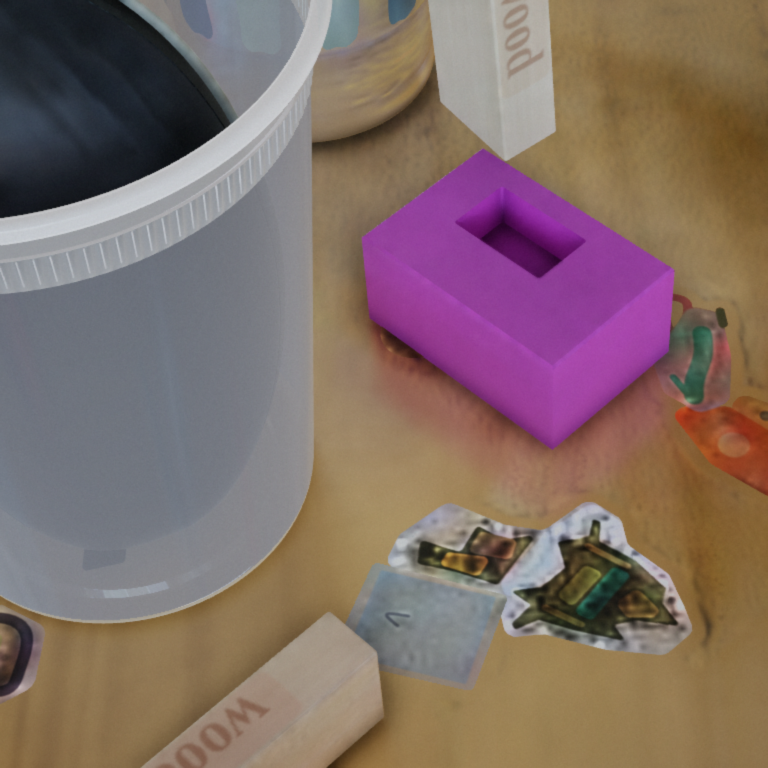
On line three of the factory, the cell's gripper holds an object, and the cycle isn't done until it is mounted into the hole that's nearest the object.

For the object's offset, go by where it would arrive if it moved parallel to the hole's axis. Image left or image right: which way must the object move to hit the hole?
Image right
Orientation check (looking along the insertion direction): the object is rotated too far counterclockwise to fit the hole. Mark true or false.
False
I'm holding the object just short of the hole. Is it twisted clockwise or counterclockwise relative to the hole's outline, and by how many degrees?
Clockwise, 10 degrees.
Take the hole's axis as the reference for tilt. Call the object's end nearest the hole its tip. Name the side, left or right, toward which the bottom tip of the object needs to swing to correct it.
left
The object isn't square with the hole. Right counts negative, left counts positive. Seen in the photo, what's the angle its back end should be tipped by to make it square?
-3°
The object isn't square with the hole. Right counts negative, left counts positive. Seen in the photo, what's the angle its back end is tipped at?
3°
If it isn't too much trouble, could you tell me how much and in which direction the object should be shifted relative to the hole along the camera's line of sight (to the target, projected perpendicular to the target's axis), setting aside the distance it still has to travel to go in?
9.1 mm toward the camera
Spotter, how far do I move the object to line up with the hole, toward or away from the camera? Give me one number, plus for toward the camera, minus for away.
+9.1 mm
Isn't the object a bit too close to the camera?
No
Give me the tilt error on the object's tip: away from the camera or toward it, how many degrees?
Away from the camera, 3°
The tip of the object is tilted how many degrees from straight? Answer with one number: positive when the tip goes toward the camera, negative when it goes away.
-3°
